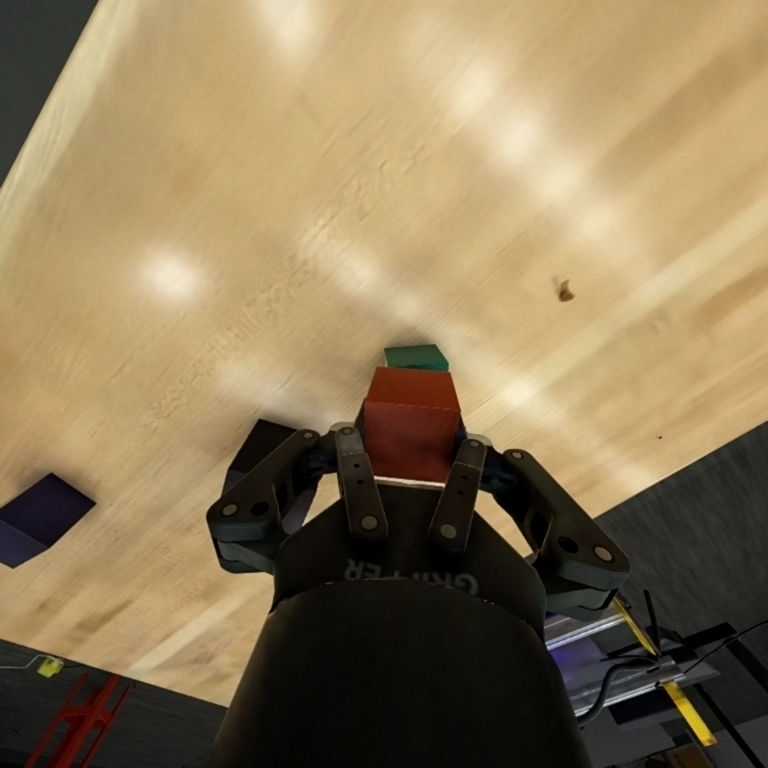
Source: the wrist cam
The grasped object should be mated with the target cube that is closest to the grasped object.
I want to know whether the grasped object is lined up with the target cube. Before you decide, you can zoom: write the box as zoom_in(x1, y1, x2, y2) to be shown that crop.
zoom_in(340, 300, 490, 450)
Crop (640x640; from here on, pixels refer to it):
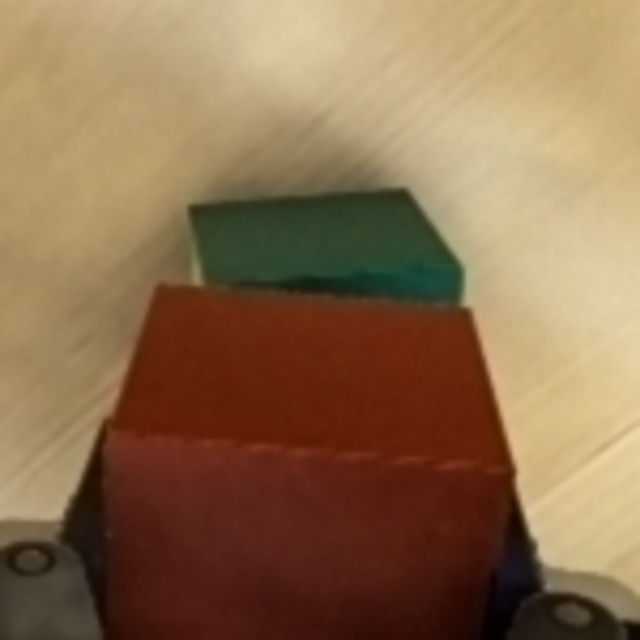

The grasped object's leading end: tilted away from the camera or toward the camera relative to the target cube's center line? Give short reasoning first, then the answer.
Leading end at (299, 433)
30 mm back along its center line: (296, 533)
If it were straight, that would be at (329, 533)
The difference has a component of 9.1 px toward the camera
At about 5.85 px/mm, that's 9.1 / 5.85 = 1.6 mm
Its back end leans asin(1.6 / 30) = 3° that way, so its leading end points away from the camera
Answer: away

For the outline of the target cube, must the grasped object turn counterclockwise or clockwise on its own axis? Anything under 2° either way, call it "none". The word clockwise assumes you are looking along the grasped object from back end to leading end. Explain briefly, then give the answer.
Across its leading end, its midline runs from (150, 420) to (451, 446)
Matched to the target cube, that would run from (150, 433) to (452, 433)
So it's rolled about 6° clockwise
Answer: counterclockwise

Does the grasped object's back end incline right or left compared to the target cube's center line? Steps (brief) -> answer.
Leading end at (299, 433)
30 mm back along its center line: (296, 533)
If it were straight, that would be at (329, 533)
The difference has a component of 31.4 px left
At about 6.99 px/mm, that's 31.4 / 6.99 = 4.5 mm
Its back end leans asin(4.5 / 30) = 9° that way, so its leading end points right
Answer: left
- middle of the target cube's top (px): (335, 394)
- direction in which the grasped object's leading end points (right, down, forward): [0.10, -0.42, 0.90]
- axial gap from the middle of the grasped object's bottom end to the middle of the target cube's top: 13.1 mm
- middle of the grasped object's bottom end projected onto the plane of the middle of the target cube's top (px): (288, 397)
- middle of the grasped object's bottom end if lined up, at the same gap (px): (348, 430)
